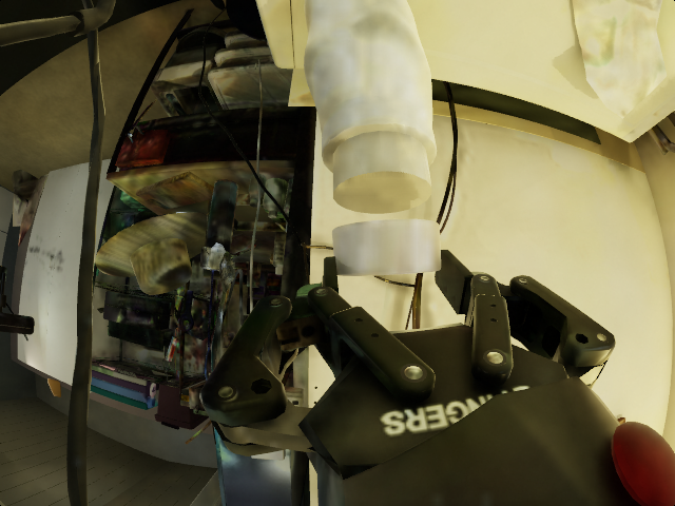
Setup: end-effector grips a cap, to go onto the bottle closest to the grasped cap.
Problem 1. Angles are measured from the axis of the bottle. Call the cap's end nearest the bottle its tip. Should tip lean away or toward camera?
away
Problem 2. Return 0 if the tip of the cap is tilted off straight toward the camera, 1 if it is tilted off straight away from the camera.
0
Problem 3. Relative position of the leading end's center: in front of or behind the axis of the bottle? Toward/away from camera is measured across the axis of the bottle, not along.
Behind
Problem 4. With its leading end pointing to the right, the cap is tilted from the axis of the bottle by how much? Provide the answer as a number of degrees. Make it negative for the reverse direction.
0
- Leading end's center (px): (385, 226)
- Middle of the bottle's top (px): (382, 195)
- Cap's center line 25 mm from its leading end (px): (388, 270)
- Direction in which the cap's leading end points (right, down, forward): [-0.05, -1.00, 0.04]
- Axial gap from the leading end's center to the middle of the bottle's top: 14 mm
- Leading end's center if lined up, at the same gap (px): (384, 220)
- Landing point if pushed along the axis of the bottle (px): (384, 203)
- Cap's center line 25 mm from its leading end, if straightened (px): (387, 269)
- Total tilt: 12 deg
